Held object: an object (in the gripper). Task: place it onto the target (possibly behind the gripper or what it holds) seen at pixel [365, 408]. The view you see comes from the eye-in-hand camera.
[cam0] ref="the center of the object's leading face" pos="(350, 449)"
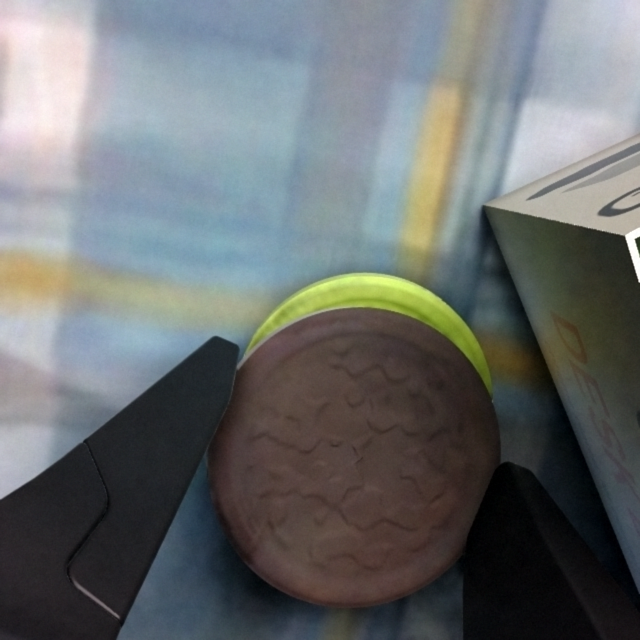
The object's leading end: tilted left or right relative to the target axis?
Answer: Left
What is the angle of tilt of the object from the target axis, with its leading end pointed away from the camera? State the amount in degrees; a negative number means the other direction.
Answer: 8
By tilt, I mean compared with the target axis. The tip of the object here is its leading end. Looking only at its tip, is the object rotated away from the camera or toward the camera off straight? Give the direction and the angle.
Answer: Away from the camera, 8°
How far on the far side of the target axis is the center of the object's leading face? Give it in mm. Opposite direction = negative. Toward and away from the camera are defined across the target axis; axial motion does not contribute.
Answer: 2.4
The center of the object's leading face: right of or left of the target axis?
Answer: Left
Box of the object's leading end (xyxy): [206, 306, 484, 591]
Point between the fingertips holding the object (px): (353, 425)
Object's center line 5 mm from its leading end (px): (358, 457)
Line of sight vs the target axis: 20°
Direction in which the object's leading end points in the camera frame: [-0.19, -0.03, 0.98]
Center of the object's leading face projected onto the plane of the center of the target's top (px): (347, 425)
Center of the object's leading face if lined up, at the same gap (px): (370, 431)
